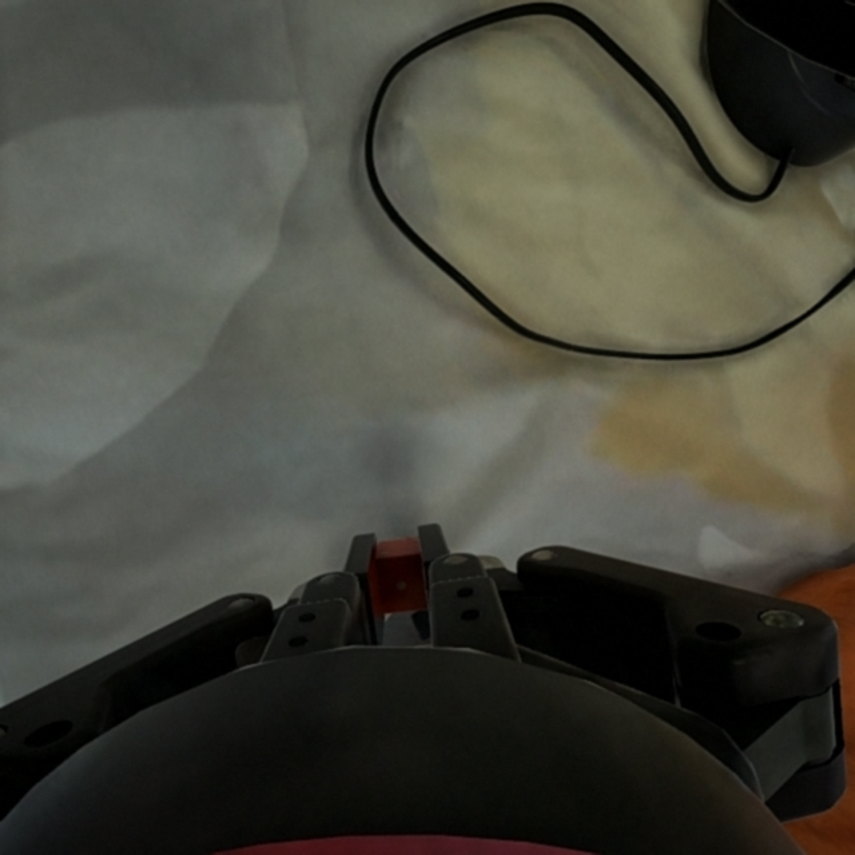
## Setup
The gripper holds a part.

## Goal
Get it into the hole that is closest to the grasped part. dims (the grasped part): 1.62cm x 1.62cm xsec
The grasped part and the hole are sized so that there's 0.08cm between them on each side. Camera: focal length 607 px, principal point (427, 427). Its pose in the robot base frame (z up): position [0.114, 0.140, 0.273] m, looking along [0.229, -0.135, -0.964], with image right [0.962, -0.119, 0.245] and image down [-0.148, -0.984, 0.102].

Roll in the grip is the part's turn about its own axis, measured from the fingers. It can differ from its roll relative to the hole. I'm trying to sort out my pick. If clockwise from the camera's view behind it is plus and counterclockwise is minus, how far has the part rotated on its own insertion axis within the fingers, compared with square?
7°
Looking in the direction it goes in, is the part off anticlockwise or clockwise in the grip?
clockwise
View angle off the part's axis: 67°
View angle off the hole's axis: 63°
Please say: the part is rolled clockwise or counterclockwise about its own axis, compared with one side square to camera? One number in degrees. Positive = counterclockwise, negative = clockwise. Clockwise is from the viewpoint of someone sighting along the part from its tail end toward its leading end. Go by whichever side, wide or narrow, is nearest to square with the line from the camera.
-10
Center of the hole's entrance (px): (442, 613)
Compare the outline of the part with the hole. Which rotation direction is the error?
Clockwise
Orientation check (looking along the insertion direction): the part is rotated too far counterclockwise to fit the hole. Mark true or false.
False
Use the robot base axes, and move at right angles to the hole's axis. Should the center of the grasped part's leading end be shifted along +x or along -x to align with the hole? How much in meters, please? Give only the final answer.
0.0071 m +x
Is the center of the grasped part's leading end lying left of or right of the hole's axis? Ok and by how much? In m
0.0073 m left
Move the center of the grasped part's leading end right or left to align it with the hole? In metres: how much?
0.0073 m right
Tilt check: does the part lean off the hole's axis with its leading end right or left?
Left
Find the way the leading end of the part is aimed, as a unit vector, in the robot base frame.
[0.03, -1.00, 0.00]
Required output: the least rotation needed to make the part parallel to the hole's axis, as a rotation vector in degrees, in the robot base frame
[0, 0, 15]
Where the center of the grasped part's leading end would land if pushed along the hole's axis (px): (421, 627)
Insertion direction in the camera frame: [0.39, 0.90, 0.19]
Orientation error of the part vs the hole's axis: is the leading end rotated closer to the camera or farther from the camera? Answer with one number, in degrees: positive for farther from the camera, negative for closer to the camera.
-1
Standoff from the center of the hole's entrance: 0.0093 m
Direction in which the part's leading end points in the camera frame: [0.15, 0.98, 0.14]
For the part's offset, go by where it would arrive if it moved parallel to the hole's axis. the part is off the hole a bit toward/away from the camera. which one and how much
toward, 1.8 mm
